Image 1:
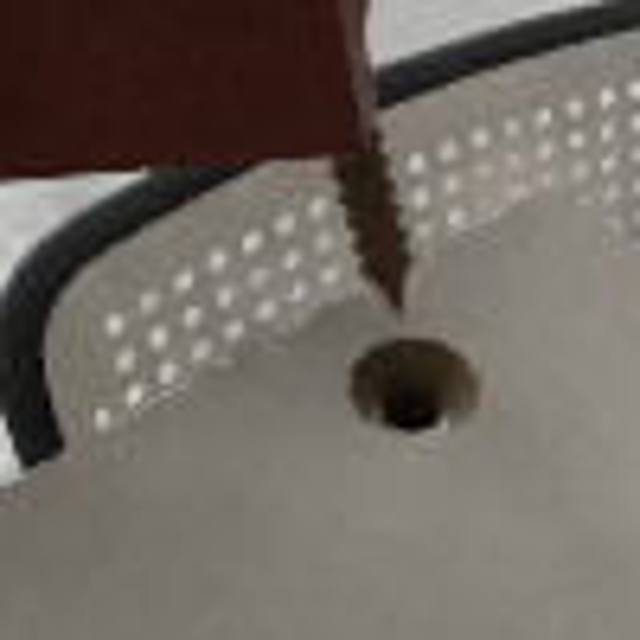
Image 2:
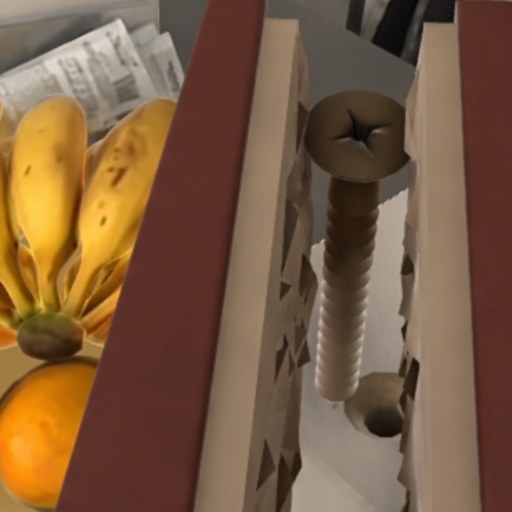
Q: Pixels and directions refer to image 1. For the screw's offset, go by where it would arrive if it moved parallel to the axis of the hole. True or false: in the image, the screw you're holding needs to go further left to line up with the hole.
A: False
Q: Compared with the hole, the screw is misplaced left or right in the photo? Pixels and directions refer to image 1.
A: Left
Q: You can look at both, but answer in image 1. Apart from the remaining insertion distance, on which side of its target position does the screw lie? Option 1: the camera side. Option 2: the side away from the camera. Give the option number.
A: 2
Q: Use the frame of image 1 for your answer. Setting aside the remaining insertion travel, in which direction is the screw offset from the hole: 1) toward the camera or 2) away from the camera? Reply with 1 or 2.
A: 2
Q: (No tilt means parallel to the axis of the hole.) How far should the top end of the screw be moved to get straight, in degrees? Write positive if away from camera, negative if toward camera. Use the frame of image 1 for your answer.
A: -2°
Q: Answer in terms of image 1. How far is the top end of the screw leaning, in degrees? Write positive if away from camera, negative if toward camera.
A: +2°
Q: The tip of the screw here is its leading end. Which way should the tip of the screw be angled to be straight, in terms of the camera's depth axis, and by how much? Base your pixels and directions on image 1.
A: Away from the camera, 2°
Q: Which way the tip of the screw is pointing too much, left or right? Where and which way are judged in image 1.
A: It points too much to the right.
